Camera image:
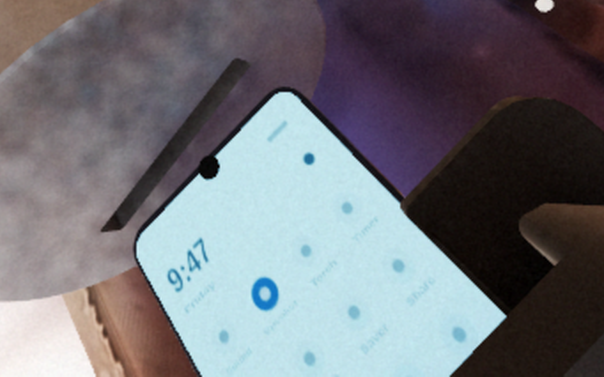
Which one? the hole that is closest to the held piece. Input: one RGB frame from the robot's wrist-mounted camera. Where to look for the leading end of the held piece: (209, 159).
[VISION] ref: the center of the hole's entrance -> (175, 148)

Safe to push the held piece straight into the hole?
Not yet. Tilt the held piece's tail end 4° to the near side, pivoting on its leading end. Turn it 8° counterclockwise, as seen from its tail end. Shift the held piece 6.2 mm left and 1.9 mm to the near side. Then slide it straight in.
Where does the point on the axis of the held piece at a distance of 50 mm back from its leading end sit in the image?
(316, 304)
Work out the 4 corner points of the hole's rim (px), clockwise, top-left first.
(234, 56), (252, 63), (121, 229), (98, 232)
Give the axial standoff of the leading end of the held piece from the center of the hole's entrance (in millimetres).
9.9 mm
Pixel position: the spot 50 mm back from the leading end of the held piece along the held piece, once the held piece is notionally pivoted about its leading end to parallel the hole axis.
(316, 303)
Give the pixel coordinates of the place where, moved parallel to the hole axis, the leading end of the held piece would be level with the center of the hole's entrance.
(193, 138)
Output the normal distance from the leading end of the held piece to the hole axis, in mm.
6.5 mm
